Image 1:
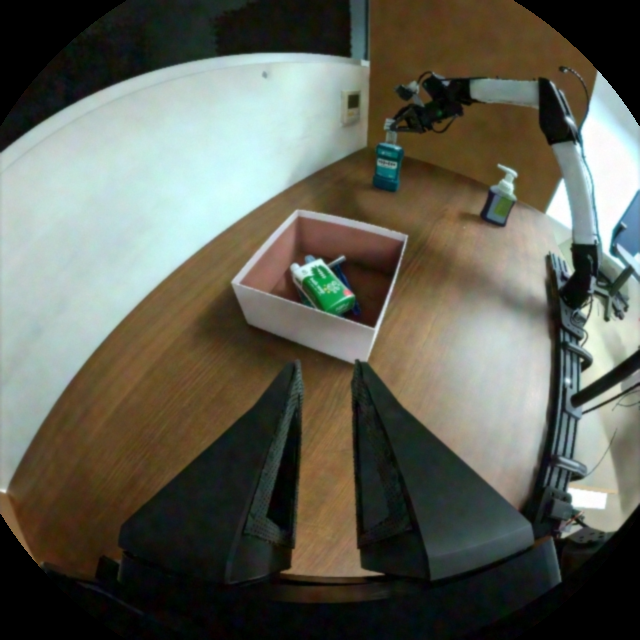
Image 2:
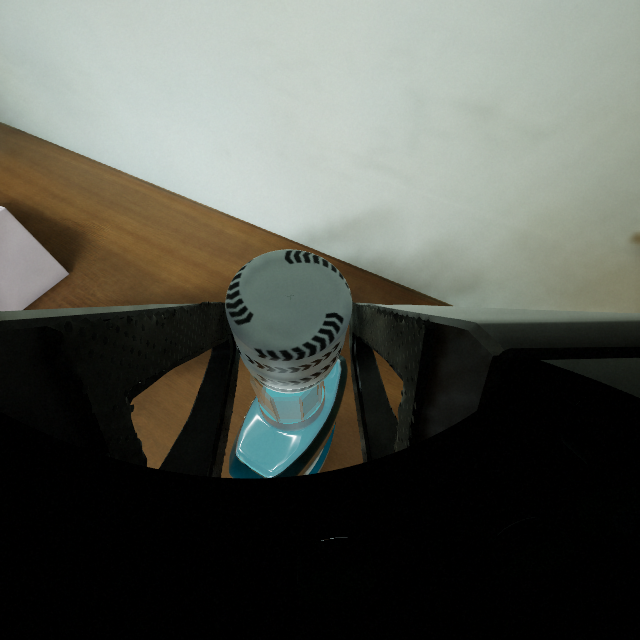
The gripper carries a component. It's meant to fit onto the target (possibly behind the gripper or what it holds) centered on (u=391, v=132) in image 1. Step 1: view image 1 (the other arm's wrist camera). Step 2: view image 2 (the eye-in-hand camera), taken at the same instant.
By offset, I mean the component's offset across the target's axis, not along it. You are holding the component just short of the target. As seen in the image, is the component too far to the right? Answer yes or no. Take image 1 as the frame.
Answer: No
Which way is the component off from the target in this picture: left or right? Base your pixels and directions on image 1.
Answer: left
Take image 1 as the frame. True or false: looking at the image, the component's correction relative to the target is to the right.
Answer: True
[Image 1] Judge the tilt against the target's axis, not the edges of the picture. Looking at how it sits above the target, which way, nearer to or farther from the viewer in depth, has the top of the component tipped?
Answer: Away from the viewer
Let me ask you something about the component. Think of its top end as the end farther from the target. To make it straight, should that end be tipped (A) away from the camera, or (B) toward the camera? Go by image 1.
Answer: B
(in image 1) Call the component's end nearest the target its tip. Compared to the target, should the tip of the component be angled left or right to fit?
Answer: Right.
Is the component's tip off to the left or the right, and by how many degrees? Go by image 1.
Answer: The left, 7°
